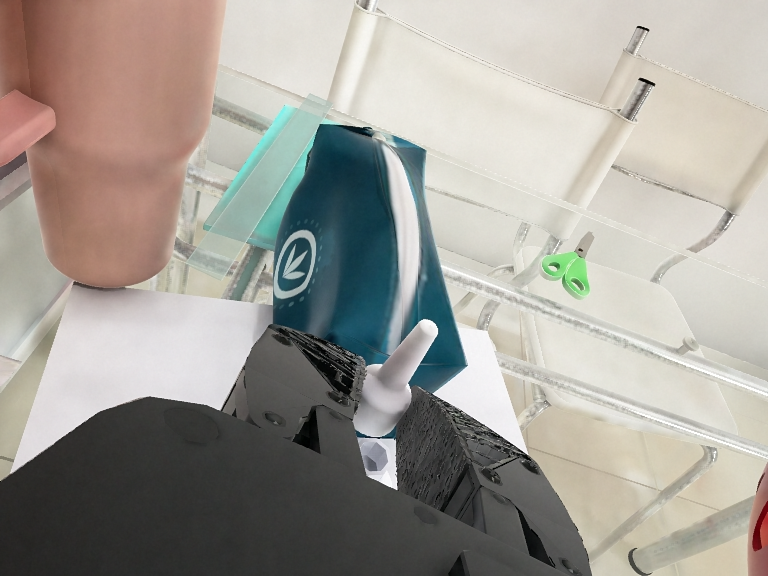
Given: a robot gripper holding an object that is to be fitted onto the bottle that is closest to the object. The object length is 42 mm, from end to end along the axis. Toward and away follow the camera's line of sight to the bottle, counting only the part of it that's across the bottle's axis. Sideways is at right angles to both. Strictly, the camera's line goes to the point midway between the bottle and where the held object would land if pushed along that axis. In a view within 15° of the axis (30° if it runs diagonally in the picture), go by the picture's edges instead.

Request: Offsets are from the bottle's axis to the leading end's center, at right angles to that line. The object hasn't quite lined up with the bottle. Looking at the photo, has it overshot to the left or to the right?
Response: It has overshot to the left.
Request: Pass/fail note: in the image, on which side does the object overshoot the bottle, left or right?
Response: Left
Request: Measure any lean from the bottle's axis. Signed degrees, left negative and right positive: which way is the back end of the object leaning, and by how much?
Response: +2°
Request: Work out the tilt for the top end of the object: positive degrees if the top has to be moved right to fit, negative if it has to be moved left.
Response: -2°
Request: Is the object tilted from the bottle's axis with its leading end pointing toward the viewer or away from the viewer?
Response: Toward
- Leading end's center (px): (367, 412)
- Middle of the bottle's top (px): (372, 456)
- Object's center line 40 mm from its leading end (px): (426, 330)
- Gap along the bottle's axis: 2.36 cm
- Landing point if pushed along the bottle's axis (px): (346, 445)
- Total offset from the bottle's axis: 1.02 cm
